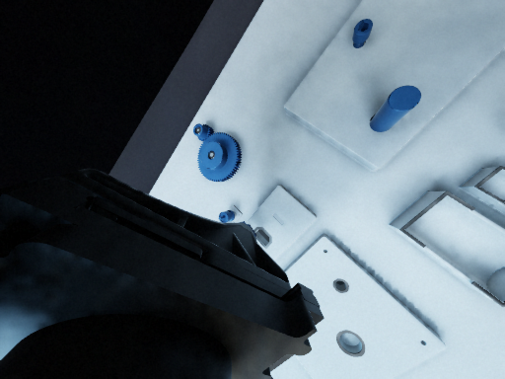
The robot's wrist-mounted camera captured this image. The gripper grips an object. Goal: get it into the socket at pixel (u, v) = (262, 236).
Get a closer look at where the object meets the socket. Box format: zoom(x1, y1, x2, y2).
zoom(190, 160, 290, 260)
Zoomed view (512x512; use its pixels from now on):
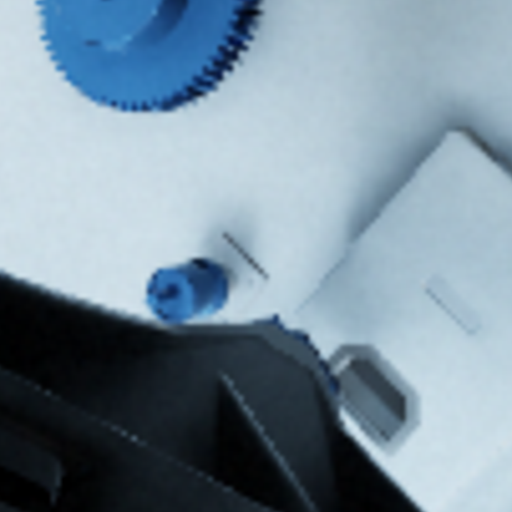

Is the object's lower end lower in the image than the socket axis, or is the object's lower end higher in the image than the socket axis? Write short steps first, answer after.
Leading end at (308, 367), socket at (371, 393)
Gap along the axis ≈ 12.3 mm
Pushed straight in, it lands at (331, 354)
Its miss has a component of 34.7 px up in the image
Scale that way ≈ 4.63 px/mm
Offset = 34.7 / 4.63 = 7.5 mm
Answer: Higher
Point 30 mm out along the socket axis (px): (316, 436)
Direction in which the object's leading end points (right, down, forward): [0.42, 0.07, 0.91]
